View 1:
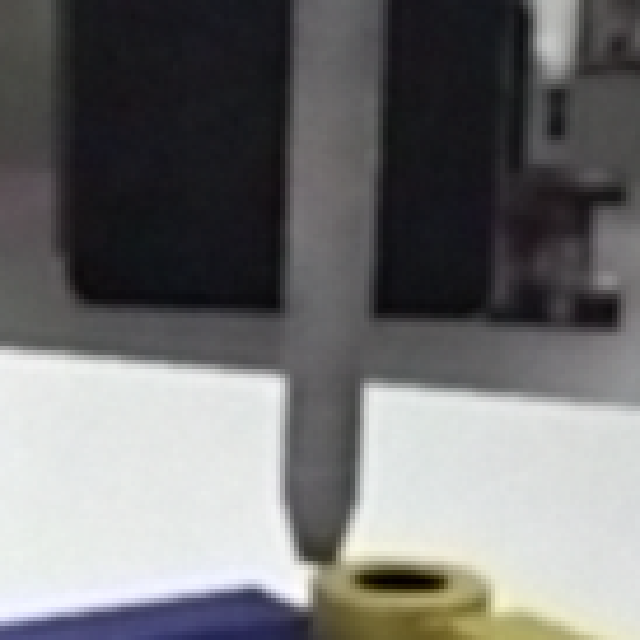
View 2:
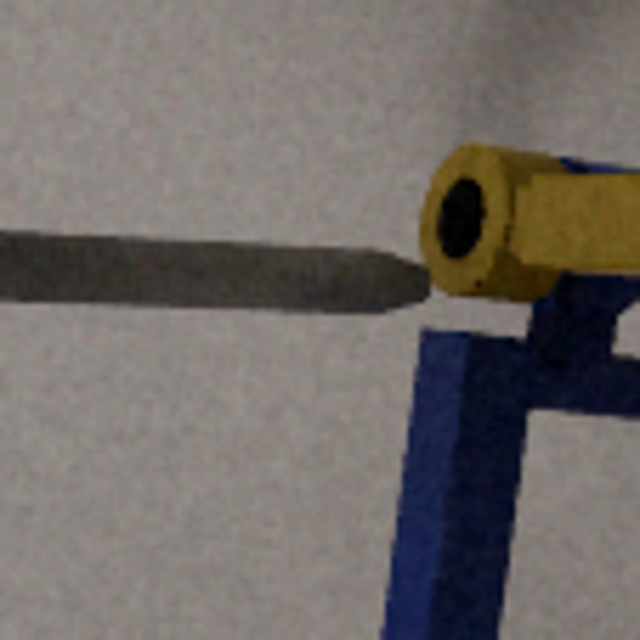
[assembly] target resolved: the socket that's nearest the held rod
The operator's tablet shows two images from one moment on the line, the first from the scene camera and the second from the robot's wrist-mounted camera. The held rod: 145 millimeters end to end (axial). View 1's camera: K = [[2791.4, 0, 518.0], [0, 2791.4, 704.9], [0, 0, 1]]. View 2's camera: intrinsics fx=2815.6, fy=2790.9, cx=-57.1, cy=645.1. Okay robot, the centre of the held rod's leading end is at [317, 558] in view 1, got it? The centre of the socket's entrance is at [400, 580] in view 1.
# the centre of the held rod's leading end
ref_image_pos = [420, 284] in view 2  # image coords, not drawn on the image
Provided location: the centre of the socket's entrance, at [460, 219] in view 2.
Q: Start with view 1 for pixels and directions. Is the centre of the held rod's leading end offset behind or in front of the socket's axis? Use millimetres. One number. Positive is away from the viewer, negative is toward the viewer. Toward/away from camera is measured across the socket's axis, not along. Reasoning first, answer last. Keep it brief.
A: View 1: leading end at [317, 558], socket at [400, 580]
View 2: leading end at [420, 284], socket at [460, 219]
Let g be the gap along the axis, d the offset away from view 1's camera, and s the offset to the right in view 1
s ≈ -6.3 mm
In view 1 it looks 1.3 mm out along the axis: 0.96 g + 0.28 d = 1.3
In view 2 it looks 6.3 mm across the axis (down is positive): -0.54 d - 0.84 s = 6.3
Solving: g = 1.9 mm, d = -1.9 mm
Final answer: -1.9
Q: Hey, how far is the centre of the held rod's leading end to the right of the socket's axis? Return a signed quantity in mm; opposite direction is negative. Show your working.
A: Leading end at [317, 558], socket at [400, 580]
Gap along the axis ≈ 1.9 mm
Pushed straight in, it lands at [316, 583]
Its miss has a component of 83.7 px to the left
Scale that way ≈ 13.25 px/mm
Offset = 83.7 / 13.25 = 6.3 mm
Final answer: -6.3
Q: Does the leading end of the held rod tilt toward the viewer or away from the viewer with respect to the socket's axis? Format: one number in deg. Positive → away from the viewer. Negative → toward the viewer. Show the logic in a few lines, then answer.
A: If it were straight, the held rod would be seen about 74° from end-on
It's seen about 68° from end-on
Its back end leans 74 - 68 = 6° toward the viewer, so its leading end points away from the viewer
Final answer: 6
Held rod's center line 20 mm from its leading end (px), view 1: [328, 301]
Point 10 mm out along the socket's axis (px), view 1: [407, 452]
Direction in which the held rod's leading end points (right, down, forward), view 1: [-0.07, 0.90, 0.42]
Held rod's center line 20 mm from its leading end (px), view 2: [239, 276]
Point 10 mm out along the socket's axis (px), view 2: [366, 206]
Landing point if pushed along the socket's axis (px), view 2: [438, 286]
